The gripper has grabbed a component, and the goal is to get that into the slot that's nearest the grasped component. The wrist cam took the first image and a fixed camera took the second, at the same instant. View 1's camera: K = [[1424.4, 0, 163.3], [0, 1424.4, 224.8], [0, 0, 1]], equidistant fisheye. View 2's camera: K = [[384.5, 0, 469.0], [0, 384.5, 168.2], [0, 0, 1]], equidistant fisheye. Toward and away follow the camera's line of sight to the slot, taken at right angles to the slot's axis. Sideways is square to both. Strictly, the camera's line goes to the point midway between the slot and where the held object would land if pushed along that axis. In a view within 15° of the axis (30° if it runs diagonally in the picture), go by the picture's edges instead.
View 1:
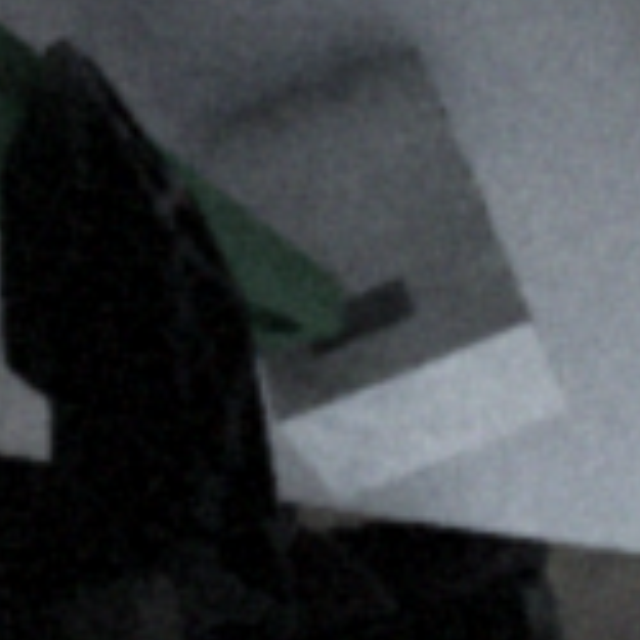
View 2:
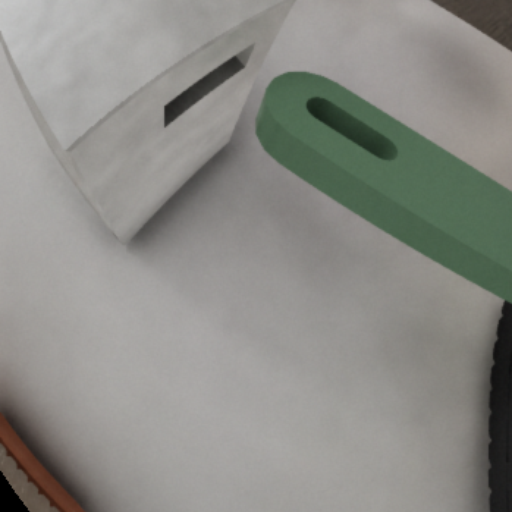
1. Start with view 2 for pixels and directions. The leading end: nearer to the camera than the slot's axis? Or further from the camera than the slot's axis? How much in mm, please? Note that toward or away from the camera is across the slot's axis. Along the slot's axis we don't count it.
0.1 mm nearer

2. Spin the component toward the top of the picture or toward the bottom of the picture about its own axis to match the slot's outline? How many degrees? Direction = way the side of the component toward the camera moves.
17° down

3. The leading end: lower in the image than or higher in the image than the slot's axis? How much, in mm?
7.4 mm higher

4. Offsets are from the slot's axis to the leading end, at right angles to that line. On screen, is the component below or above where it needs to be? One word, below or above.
above

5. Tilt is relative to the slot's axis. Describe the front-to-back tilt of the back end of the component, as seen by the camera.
Leaning toward the camera

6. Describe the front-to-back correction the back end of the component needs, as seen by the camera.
Leaning away from the camera

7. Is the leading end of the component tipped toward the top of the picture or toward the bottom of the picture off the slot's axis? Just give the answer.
Down

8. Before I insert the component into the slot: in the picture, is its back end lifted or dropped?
Lifted
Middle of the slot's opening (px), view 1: (352, 319)
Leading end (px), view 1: (308, 323)
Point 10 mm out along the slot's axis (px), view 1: (335, 294)
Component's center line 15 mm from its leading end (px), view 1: (272, 302)
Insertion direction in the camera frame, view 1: [0.41, 0.51, 0.75]
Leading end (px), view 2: (268, 93)
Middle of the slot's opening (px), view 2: (209, 83)
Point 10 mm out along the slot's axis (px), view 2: (240, 119)
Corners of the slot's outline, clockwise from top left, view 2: (164, 105), (256, 41), (245, 67), (163, 129)
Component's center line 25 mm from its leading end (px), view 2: (375, 161)
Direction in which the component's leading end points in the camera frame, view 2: [-0.81, -0.52, -0.26]
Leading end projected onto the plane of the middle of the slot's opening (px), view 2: (235, 56)
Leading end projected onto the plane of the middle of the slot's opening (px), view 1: (326, 348)
